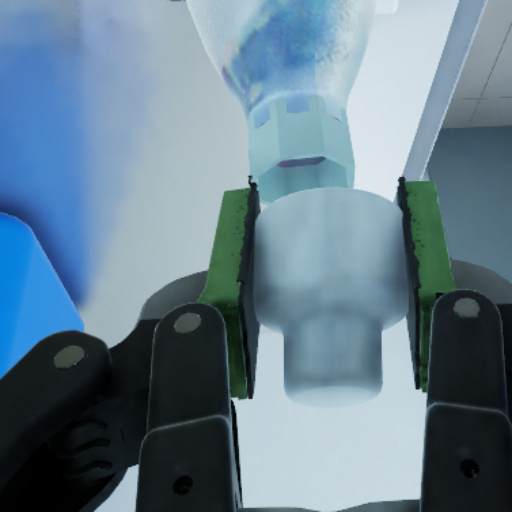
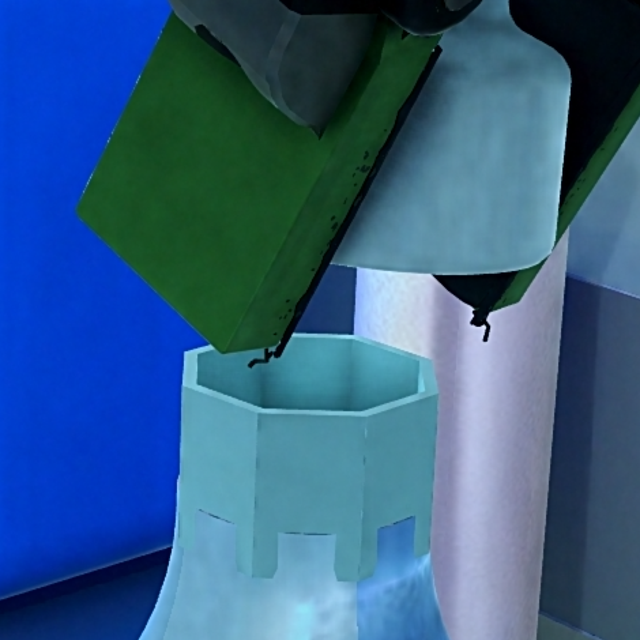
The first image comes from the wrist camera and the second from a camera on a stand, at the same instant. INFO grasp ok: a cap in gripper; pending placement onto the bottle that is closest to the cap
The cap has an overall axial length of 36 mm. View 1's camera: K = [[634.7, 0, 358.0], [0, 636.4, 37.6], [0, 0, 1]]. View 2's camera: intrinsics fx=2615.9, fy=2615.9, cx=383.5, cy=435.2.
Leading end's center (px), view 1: (330, 222)
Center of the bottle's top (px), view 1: (303, 183)
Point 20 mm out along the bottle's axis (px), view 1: (310, 256)
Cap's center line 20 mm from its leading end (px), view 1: (332, 311)
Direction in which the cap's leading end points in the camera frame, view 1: [-0.04, -0.74, 0.67]
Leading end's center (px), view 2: (381, 240)
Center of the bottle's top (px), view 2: (310, 371)
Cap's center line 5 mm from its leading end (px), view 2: (386, 191)
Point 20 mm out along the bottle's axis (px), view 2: (318, 192)
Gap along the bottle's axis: 19 mm
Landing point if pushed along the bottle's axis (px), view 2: (371, 414)
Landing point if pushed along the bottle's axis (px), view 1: (322, 153)

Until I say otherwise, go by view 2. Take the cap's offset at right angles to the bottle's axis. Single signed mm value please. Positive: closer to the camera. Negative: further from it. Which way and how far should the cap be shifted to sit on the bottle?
-13

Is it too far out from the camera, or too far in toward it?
Too far in toward the camera, 13 mm.

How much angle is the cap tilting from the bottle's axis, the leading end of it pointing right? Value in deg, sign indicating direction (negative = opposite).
-3

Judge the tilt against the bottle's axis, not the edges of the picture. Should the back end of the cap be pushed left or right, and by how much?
Left, 3°

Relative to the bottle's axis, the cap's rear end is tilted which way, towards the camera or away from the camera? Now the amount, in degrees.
5° away

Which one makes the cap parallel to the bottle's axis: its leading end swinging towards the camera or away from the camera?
Away

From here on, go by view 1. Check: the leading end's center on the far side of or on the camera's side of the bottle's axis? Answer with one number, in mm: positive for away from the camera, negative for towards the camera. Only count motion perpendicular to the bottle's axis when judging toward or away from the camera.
-13

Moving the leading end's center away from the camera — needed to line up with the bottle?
Yes
